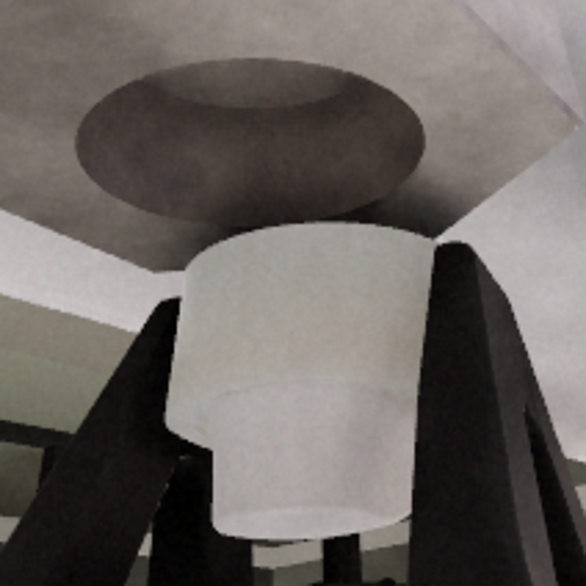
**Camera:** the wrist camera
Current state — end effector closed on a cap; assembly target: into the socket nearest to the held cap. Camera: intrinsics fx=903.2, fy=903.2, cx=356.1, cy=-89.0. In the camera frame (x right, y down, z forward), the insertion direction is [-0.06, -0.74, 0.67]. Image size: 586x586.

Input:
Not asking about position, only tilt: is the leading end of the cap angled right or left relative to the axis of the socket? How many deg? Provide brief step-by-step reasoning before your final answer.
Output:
Leading end at (327, 283)
20 mm back along its center line: (327, 493)
If it were straight, that would be at (335, 493)
The difference has a component of 7.5 px left
At about 10.37 px/mm, that's 7.5 / 10.37 = 0.7 mm
Its back end leans asin(0.7 / 20) = 2° that way, so its leading end points right
=> Right, 2°
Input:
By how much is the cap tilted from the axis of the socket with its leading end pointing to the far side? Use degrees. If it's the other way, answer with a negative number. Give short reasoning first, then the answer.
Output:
If it were straight, the cap would be seen about 70° from end-on
It's seen about 70° from end-on
Its back end leans 70 - 70 = 0°
=> 0
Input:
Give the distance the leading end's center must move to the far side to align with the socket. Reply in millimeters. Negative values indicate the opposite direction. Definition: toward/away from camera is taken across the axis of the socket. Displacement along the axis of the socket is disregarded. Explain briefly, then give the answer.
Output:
Leading end at (327, 283), socket at (253, 154)
Gap along the axis ≈ 4.7 mm
Pushed straight in, it lands at (326, 241)
Its miss has a component of 88.9 px to the far side
Scale that way ≈ 4.15 px/mm
Offset = 88.9 / 4.15 = 21.4 mm
=> -21.4
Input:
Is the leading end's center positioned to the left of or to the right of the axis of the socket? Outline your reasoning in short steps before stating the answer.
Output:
Leading end at (327, 283), socket at (253, 154)
Gap along the axis ≈ 4.7 mm
Pushed straight in, it lands at (326, 241)
Its miss has a component of 71.4 px right
Scale that way ≈ 9.46 px/mm
Offset = 71.4 / 9.46 = 7.5 mm
=> Right
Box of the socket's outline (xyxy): [75, 59, 425, 226]
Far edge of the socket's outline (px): (259, 226)
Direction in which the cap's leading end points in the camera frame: [-0.02, -0.73, 0.68]
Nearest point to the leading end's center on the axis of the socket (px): (252, 200)
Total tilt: 2°
